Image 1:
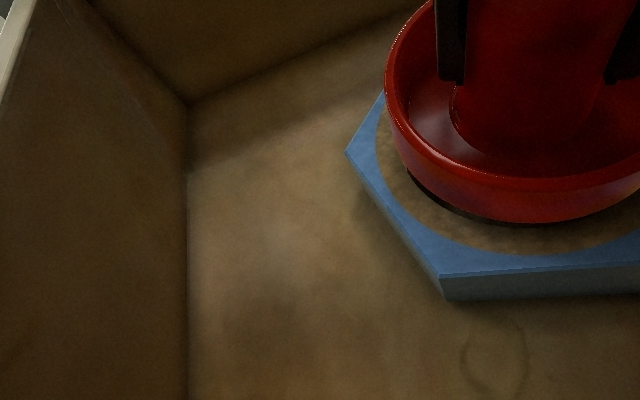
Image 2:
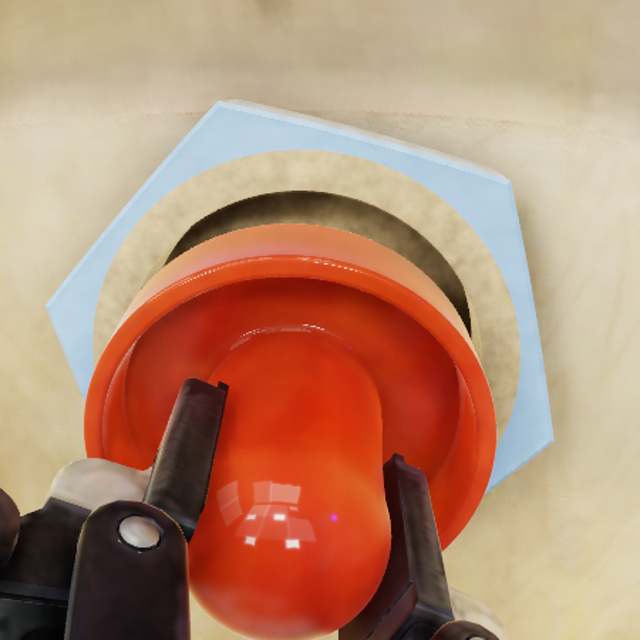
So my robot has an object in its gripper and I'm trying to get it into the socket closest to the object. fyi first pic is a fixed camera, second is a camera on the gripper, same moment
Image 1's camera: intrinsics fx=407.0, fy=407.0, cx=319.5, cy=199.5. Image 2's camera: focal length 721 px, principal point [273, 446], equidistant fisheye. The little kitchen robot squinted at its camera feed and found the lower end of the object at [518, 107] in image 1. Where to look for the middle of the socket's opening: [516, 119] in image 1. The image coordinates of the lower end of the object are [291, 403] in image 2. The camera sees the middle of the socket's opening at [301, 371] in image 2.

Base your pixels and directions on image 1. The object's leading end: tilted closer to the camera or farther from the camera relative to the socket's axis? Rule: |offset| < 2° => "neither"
Farther
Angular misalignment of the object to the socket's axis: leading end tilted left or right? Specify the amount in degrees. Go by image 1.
5° left
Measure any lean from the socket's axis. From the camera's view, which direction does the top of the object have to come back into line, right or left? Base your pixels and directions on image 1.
Left
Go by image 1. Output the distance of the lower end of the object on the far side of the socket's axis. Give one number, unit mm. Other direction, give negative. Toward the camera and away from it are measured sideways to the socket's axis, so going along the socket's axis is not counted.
-3.3
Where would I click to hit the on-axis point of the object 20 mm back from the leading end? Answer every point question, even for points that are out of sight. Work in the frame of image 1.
[530, 58]
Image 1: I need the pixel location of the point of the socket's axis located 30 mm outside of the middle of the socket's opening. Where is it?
[521, 46]
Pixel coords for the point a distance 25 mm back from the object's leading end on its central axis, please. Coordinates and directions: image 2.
[286, 477]
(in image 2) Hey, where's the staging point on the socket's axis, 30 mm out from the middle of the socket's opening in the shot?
[287, 437]
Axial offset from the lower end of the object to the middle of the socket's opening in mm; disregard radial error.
9.6 mm
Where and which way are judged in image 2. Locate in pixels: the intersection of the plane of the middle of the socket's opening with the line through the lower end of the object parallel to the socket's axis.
[296, 384]
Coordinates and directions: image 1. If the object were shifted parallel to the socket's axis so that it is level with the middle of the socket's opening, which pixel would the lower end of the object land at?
[517, 128]
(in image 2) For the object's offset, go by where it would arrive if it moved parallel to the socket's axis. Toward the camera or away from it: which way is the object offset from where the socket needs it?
Away
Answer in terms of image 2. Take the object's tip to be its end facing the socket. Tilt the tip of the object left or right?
Right
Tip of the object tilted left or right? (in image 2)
Left
